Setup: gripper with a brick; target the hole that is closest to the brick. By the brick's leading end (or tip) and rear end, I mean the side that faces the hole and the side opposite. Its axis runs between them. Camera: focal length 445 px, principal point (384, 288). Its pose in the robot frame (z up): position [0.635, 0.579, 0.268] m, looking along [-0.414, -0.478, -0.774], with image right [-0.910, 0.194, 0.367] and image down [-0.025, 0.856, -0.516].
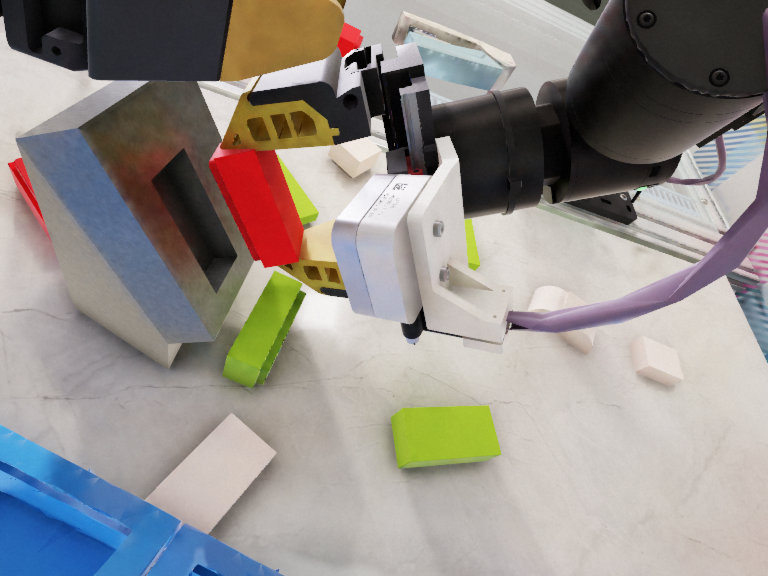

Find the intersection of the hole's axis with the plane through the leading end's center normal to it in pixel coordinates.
(222, 221)
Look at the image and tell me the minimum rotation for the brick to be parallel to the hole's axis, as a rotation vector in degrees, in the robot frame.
[-4, 3, -7]
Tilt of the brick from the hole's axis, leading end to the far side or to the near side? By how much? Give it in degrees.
Near side, 7°
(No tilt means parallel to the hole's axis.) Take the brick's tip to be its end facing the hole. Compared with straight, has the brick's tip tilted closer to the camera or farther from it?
Closer to the camera.
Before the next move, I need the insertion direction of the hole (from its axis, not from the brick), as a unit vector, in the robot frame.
[0.81, -0.22, -0.55]
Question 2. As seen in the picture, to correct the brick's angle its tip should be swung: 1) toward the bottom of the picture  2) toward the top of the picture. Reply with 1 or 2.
2
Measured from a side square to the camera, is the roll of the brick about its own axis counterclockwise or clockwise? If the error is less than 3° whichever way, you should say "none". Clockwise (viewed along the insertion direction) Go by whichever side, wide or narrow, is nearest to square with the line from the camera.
Counterclockwise
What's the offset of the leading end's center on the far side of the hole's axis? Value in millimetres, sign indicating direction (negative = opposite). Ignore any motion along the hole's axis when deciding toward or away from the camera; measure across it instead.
18
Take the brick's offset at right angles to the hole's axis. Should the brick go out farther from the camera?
No
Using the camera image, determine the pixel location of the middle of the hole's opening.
(200, 223)
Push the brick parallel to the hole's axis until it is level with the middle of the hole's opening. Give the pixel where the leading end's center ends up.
(217, 207)
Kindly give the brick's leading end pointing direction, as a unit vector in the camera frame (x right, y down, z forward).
[-0.98, 0.17, 0.09]
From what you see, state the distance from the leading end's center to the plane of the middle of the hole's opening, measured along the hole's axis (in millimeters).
12 mm
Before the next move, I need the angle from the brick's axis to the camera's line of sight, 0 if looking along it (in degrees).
69°
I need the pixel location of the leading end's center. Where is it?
(238, 204)
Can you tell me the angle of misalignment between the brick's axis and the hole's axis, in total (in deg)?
8°
